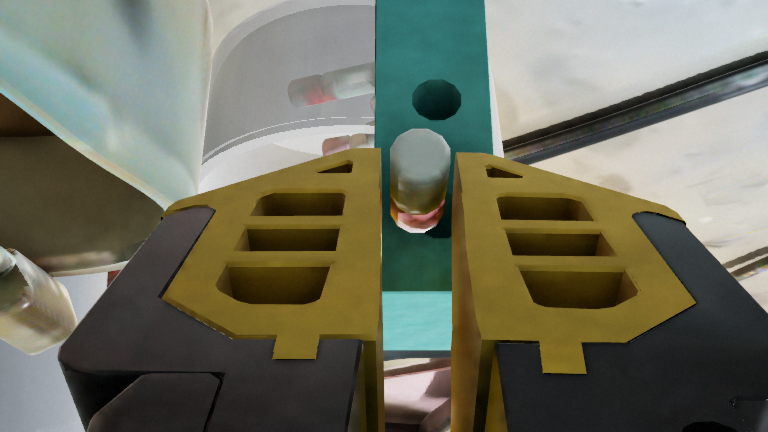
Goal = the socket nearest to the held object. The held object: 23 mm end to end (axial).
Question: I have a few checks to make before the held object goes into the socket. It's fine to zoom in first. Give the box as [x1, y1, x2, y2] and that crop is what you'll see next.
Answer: [300, 70, 570, 340]
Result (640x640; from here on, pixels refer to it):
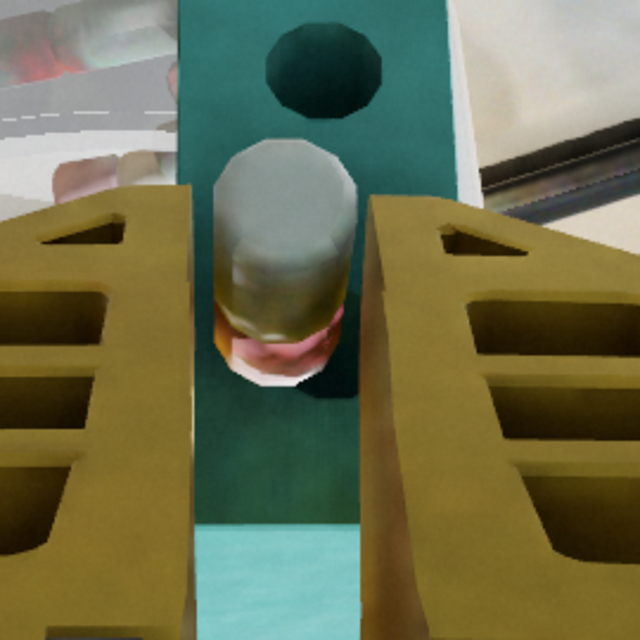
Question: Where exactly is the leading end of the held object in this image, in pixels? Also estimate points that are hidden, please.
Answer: [276, 332]
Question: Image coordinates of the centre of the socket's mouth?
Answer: [331, 343]
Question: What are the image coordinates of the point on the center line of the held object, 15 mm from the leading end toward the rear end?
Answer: [282, 247]
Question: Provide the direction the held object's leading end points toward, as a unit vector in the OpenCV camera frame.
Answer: [0.01, 0.33, 0.94]
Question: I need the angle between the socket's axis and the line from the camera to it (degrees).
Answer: 26
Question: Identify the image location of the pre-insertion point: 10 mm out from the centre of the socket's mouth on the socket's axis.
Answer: [338, 277]
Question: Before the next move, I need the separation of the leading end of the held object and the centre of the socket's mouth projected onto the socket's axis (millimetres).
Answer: 10.1
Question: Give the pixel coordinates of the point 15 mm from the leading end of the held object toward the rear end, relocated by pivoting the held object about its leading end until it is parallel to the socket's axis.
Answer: [282, 221]
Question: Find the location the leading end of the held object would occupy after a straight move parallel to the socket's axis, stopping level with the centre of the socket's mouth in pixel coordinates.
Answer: [272, 396]
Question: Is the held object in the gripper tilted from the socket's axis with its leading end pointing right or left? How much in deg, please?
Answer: 0°
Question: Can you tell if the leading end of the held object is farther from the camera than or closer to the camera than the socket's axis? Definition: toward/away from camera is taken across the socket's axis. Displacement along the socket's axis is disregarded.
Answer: Closer
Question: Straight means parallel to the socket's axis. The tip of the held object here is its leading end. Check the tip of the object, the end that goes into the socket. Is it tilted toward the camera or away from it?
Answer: Away from it
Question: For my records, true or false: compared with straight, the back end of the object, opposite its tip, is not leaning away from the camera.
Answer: True
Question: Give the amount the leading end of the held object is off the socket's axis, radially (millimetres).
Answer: 5.9
